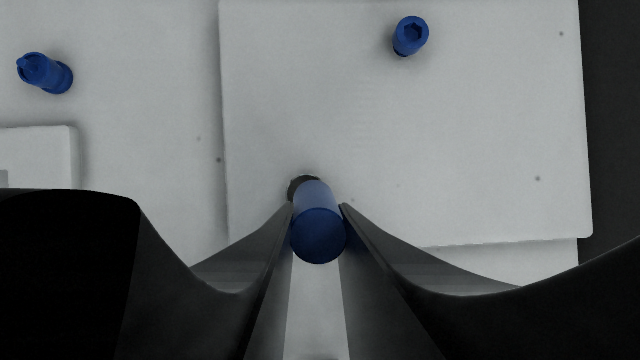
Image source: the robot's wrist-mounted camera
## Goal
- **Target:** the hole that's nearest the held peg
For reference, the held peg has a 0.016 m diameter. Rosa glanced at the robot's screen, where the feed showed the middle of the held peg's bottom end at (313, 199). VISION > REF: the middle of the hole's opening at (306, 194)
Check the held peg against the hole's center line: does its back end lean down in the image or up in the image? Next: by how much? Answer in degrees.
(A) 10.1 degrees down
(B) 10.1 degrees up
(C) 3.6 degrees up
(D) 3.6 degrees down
A
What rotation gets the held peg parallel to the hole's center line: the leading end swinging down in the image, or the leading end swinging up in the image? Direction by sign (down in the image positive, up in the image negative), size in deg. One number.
10.1
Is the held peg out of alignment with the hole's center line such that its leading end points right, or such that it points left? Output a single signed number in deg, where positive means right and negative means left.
-0.4
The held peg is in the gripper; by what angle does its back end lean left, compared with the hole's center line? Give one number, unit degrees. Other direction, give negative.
-0.4
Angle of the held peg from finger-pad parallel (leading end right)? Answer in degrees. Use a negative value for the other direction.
0.0
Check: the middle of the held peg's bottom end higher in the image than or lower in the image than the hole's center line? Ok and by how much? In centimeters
lower, 0.19 cm
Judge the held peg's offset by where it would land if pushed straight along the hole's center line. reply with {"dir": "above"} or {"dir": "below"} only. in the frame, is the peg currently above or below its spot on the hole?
{"dir": "below"}
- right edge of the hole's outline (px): (327, 194)
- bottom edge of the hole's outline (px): (306, 215)
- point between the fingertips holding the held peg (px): (313, 211)
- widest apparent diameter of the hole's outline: 42 px
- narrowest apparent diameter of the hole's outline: 41 px
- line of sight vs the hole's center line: 0.8 degrees
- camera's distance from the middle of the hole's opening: 16.0 cm
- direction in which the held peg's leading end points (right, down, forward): [-0.04, -0.15, 0.99]
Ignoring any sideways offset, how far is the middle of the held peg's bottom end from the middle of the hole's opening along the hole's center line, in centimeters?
Unclear from nearly end-on: about 0.00 to 1.30 cm. A look from the side would settle it.
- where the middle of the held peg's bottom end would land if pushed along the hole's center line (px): (313, 199)
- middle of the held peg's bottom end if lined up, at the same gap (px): (306, 194)
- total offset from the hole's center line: 0.35 cm
